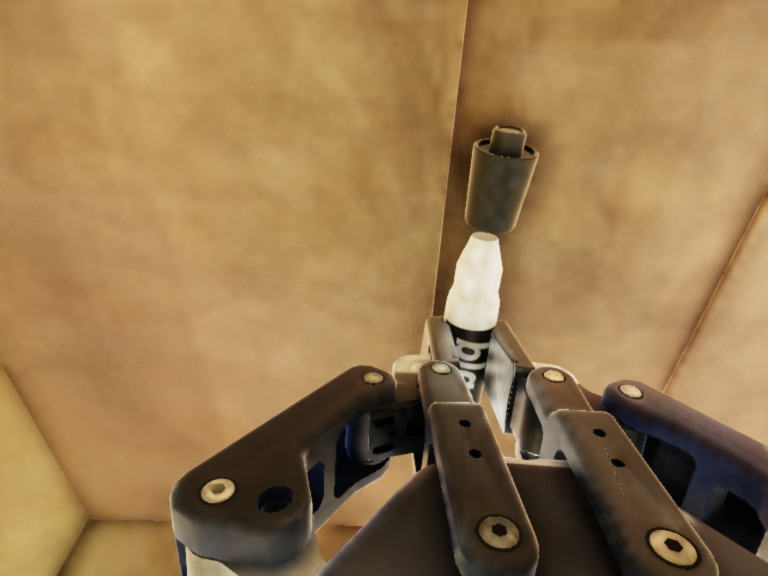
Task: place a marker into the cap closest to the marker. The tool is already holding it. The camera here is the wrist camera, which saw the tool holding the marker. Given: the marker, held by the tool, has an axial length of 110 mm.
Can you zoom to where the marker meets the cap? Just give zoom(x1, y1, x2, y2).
zoom(380, 180, 590, 390)
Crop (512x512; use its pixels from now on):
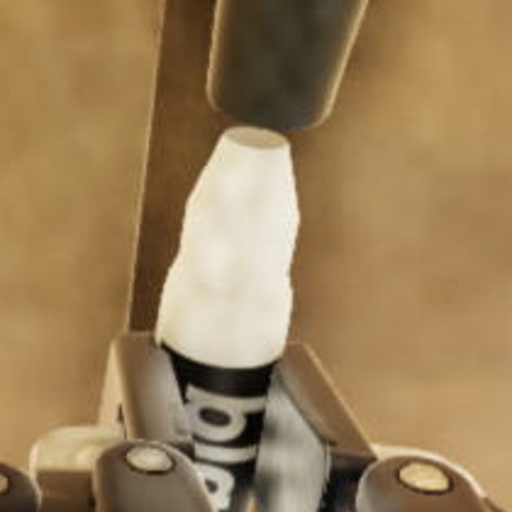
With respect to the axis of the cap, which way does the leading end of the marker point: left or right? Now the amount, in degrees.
2 degrees left
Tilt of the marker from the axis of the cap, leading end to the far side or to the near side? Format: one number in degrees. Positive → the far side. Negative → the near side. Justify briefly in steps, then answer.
Leading end at (256, 138)
50 mm back along its center line: (196, 463)
If it were straight, that would be at (189, 432)
The difference has a component of 31.0 px to the near side
At about 4.52 px/mm, that's 31.0 / 4.52 = 6.9 mm
Its tail end leans asin(6.9 / 50) = 8° that way, so its leading end points to the far side
Answer: 8
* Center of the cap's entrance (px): (267, 100)
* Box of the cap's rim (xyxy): [208, 75, 326, 128]
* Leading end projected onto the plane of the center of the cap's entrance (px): (262, 108)
